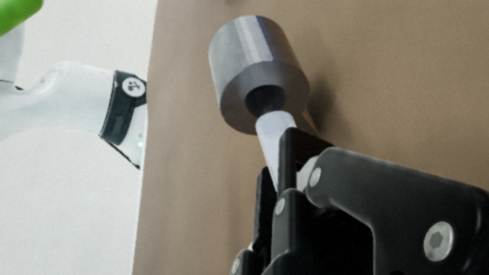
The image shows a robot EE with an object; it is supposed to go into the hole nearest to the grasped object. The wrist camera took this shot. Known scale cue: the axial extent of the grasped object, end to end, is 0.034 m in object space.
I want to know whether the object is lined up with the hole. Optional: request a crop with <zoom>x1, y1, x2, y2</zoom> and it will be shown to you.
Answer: <zoom>230, 70, 330, 170</zoom>
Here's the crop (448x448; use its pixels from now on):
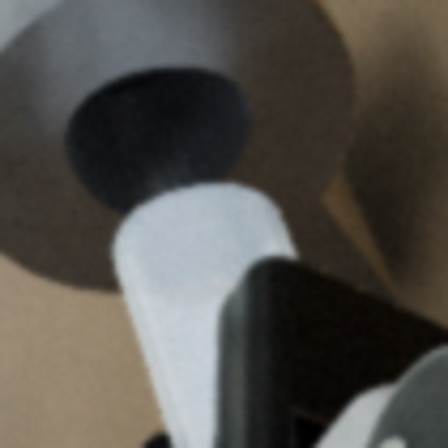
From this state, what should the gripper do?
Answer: Move the object 3.1 mm toward the camera. Then slide it straight in.
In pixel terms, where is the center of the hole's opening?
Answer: (158, 141)
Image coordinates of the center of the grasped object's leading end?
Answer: (197, 248)
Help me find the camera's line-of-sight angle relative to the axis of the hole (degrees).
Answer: 40 degrees
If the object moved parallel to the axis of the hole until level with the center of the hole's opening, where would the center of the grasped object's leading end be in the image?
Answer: (168, 164)
